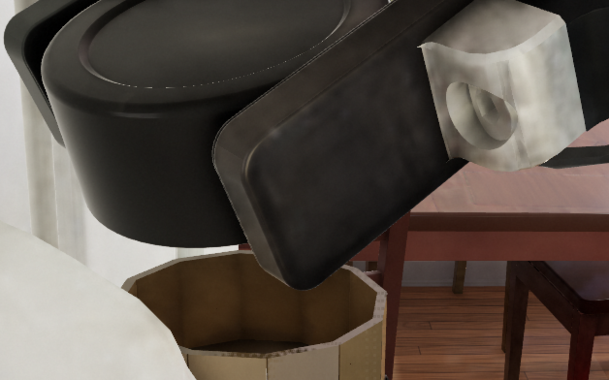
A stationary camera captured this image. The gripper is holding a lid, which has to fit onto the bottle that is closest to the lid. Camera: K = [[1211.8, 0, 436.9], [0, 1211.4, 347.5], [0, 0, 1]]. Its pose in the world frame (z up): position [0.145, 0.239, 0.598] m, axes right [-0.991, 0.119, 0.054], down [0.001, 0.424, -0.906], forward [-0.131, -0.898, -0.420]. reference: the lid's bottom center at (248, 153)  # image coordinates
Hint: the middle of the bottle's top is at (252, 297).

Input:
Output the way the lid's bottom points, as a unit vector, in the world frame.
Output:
[-0.20, -0.22, -0.95]

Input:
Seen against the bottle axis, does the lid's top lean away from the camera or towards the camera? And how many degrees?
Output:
towards, 13°

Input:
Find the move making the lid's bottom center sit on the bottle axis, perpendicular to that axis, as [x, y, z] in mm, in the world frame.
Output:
[-0.3, 0.4, 0.0]

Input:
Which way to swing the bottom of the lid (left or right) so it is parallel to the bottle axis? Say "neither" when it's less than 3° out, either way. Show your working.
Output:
Bottom at (248, 153)
10 mm back along its center line: (231, 86)
If it were straight, that would be at (247, 79)
The difference has a component of 16.1 px left
At about 7.83 px/mm, that's 16.1 / 7.83 = 2.1 mm
Its top leans asin(2.1 / 10) = 12° that way, so its bottom points right
So: left

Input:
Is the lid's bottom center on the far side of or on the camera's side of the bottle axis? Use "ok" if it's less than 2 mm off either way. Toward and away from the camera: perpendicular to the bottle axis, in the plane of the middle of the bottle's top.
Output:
ok

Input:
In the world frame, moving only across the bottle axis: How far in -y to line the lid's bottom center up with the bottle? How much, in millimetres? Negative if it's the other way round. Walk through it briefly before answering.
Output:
Move right ≈ 0.3 mm, along [-1.00, -0.02, 0.00]
Move away from the camera ≈ -0.4 mm, along [0.02, -1.00, 0.00]
y: 0.3 × -0.02 + -0.4 × -1.0 = 0.4 mm
So: -0.4
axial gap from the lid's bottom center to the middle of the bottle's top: 20.6 mm
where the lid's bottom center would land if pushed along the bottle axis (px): (249, 296)
